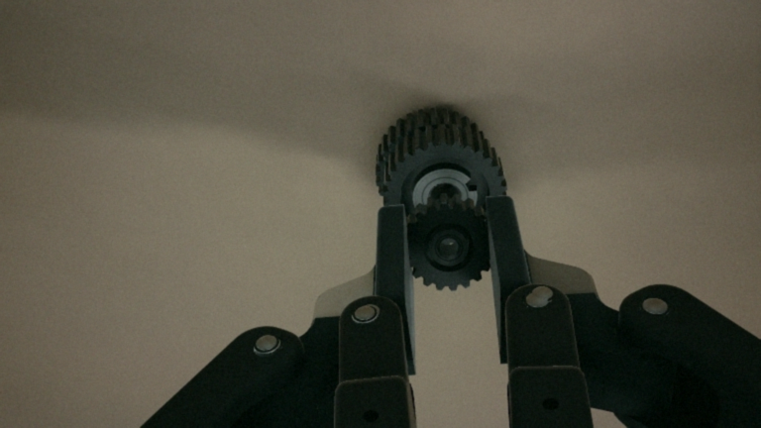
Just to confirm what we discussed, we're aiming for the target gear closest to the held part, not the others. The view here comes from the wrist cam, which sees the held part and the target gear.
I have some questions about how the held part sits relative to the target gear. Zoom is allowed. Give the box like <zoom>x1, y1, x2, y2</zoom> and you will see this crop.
<zoom>360, 110, 580, 330</zoom>
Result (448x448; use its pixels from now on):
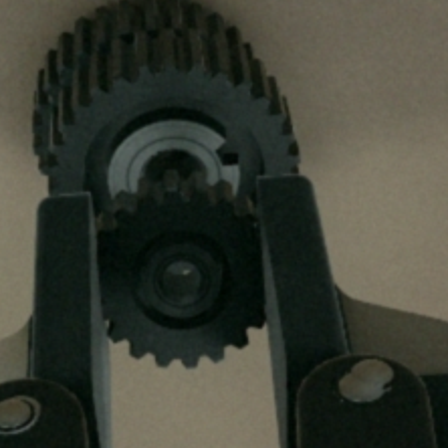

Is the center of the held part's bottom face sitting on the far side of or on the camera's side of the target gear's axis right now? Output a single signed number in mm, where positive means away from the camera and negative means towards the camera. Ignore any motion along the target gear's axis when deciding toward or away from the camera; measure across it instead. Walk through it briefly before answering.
Leading end at x=179, y=257, target gear at x=173, y=177
Gap along the axis ≈ 13.4 mm
Pushed straight on, it lands at x=174, y=199
Its miss has a component of 22.2 px away from the camera
Scale that way ≈ 6.63 px/mm
Offset = 22.2 / 6.63 = 3.3 mm
So: 3.3

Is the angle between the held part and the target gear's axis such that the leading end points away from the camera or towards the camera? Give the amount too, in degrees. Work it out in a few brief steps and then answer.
If it were straight, the held part would be seen about 34° from end-on
It's seen about 16° from end-on
Its rear end leans 34 - 16 = 18° towards the camera, so its leading end points away from the camera
So: Away, 18°
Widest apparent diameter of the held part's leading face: 184 px
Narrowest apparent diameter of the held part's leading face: 174 px
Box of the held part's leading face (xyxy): [88, 168, 271, 343]
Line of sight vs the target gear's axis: 31°
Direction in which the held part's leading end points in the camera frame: [0.06, -0.25, 0.97]
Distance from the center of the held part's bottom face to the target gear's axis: 3.4 mm
